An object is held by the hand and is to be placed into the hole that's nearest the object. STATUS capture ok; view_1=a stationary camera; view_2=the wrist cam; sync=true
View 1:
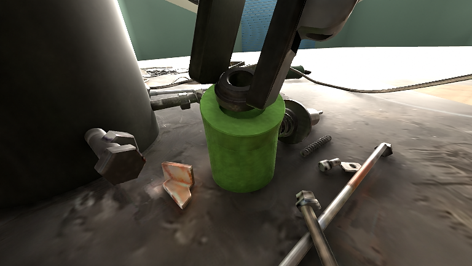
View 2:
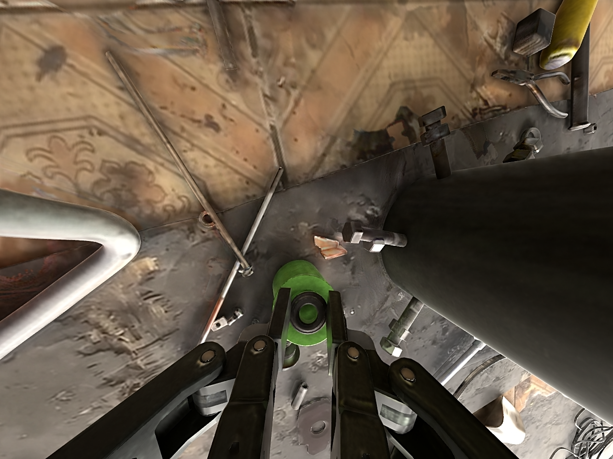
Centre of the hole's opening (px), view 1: [242, 101]
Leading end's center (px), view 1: [240, 95]
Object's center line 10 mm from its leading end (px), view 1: [240, 78]
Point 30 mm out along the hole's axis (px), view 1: [247, 40]
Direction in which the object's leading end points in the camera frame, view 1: [0.01, 0.56, 0.83]
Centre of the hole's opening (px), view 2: [305, 309]
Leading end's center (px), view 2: [308, 310]
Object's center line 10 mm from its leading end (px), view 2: [308, 313]
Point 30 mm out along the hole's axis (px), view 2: [304, 323]
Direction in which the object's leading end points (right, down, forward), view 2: [0.02, 0.23, 0.97]
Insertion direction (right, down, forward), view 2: [0.02, 0.17, 0.98]
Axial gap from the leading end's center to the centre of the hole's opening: 3.6 mm
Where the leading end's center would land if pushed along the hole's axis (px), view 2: [308, 309]
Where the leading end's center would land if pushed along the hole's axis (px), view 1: [239, 100]

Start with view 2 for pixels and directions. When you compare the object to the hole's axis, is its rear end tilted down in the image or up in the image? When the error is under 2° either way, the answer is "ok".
Up

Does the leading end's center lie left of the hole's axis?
No

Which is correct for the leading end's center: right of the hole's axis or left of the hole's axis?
Right

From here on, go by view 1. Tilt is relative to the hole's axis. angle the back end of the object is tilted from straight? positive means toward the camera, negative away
+2.8°

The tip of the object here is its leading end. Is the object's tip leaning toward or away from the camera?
It's leaning away from the camera.
